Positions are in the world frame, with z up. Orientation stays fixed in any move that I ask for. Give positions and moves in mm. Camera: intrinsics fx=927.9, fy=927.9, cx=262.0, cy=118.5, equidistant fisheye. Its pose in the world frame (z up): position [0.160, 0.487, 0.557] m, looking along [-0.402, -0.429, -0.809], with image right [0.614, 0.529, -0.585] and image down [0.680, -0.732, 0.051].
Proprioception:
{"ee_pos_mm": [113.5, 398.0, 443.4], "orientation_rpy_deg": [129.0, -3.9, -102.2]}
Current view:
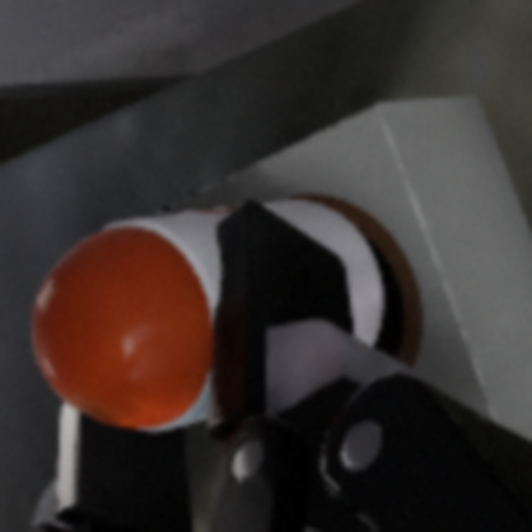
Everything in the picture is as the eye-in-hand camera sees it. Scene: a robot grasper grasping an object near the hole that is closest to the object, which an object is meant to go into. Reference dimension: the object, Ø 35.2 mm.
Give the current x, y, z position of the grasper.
[113.5, 398.0, 443.4]
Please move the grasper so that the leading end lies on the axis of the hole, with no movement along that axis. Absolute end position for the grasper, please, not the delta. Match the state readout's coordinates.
[116.6, 396.1, 443.4]
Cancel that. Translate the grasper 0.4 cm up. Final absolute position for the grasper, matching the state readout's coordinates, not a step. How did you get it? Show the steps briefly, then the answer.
Now at [113.5, 398.0, 443.4]
Move by [0.0, 0.0, 4.0]
x: 113.5 + 0.0 = 113.5
y: 398.0 + 0.0 = 398.0
z: 443.4 + 4.0 = 447.4
So: [113.5, 398.0, 447.4]
